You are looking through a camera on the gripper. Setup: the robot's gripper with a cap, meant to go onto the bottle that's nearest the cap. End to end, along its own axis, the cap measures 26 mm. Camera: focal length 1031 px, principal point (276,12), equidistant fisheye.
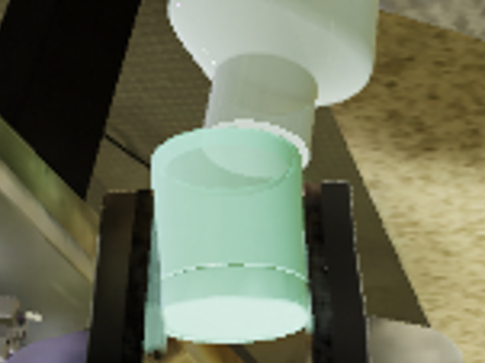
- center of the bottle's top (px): (254,150)
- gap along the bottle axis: 8 mm
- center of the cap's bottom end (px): (226,159)
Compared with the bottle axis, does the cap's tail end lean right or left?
right
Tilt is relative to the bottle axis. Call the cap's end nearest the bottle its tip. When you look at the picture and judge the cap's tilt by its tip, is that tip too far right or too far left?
The tip is too far left.
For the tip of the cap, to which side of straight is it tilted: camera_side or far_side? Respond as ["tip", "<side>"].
["tip", "camera_side"]
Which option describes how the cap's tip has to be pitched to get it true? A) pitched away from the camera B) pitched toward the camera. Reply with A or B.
A
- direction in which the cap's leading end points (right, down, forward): [-0.05, -0.83, 0.55]
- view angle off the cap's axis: 64.4 degrees
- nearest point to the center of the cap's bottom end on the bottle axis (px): (248,190)
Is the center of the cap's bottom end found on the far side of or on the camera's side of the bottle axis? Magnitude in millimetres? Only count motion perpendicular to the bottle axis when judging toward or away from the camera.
camera's side, 8 mm
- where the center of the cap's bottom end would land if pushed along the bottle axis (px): (233,118)
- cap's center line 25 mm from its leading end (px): (231,319)
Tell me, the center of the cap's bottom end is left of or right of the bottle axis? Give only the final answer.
left
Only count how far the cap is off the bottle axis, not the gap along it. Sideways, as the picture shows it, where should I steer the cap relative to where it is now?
Further right
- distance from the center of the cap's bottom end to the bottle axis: 9 mm
